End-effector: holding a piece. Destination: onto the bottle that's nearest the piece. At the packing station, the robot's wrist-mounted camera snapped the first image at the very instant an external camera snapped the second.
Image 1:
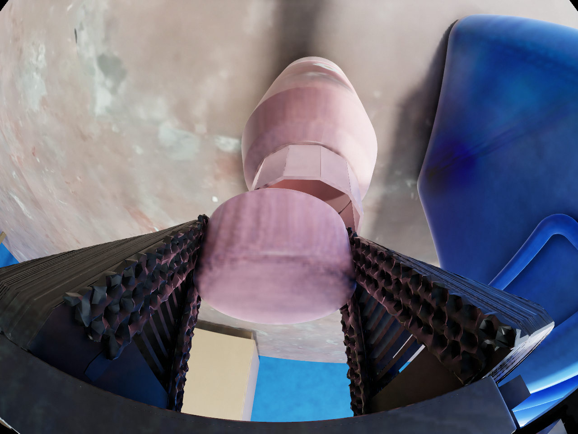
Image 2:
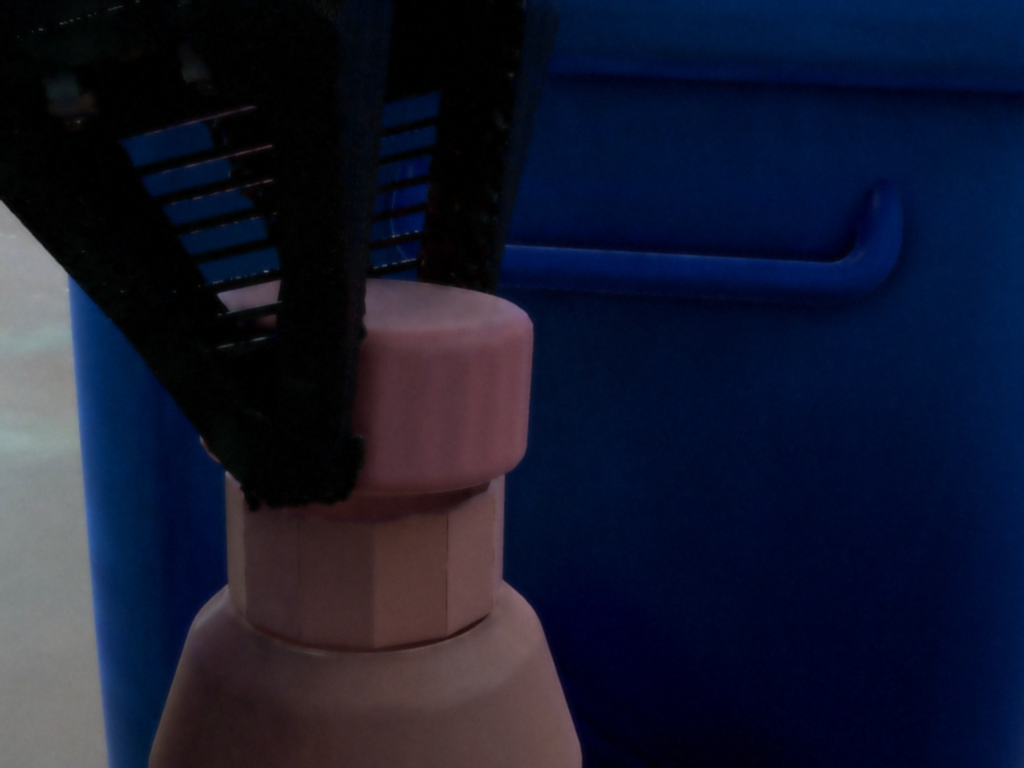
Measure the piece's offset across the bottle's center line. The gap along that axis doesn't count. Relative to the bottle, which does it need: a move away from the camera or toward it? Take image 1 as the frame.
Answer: toward

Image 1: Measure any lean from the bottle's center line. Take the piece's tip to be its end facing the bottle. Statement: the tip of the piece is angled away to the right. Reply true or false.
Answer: false

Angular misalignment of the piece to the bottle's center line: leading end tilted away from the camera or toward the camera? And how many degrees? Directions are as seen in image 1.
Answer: 0°
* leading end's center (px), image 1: (276, 239)
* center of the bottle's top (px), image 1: (302, 224)
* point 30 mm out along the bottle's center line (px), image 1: (296, 293)
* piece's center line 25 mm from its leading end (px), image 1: (274, 298)
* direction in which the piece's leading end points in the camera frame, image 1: [-0.01, -0.72, 0.70]
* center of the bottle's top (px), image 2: (365, 469)
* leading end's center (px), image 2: (363, 454)
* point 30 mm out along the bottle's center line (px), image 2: (365, 301)
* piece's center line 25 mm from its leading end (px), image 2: (369, 306)
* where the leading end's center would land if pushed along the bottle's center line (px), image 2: (363, 491)
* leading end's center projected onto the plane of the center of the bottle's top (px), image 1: (278, 226)
